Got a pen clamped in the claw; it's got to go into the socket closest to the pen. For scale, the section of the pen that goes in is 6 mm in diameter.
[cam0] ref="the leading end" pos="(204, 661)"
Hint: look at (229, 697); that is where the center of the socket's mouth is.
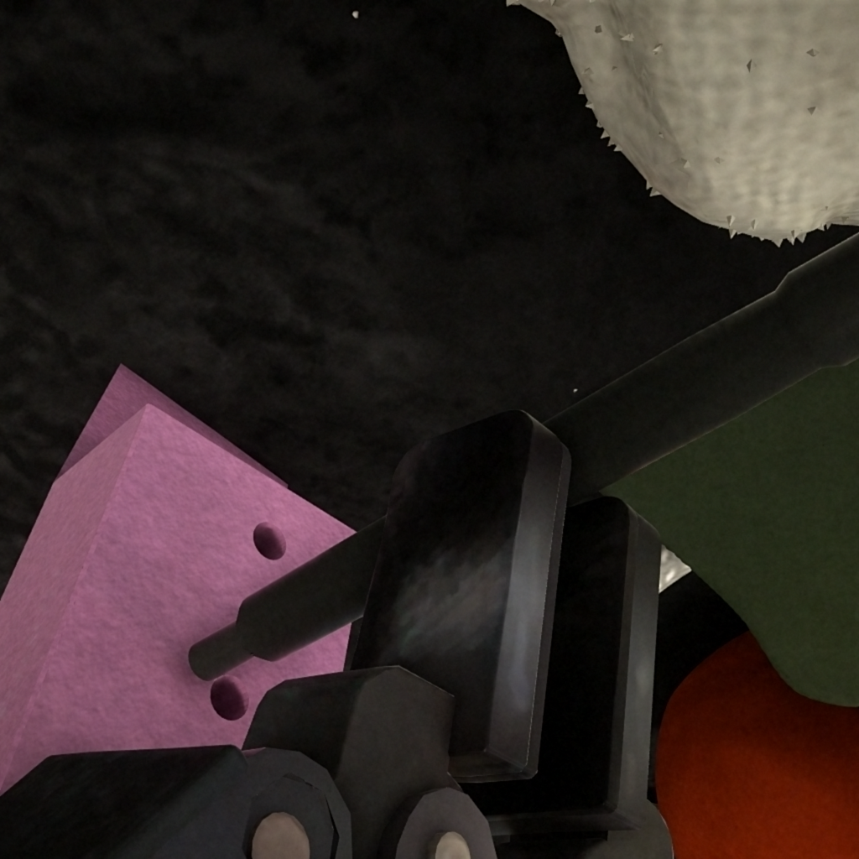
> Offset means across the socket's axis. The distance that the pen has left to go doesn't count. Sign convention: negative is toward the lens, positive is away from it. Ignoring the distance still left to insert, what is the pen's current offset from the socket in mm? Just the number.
-5.7
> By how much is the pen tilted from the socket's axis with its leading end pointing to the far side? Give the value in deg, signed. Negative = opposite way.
-8
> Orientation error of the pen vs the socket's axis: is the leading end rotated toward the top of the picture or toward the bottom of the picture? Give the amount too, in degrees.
down, 2°
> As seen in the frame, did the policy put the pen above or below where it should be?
Above
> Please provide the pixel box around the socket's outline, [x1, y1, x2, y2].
[210, 674, 248, 720]
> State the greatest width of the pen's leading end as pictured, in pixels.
41 px
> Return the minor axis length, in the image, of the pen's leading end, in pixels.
30 px
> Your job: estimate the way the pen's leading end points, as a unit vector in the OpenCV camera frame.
[-0.75, 0.47, 0.46]
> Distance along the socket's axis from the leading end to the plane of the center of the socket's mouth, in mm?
5.6 mm
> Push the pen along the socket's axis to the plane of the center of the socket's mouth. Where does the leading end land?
(183, 672)
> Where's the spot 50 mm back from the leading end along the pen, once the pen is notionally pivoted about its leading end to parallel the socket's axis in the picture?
(443, 537)
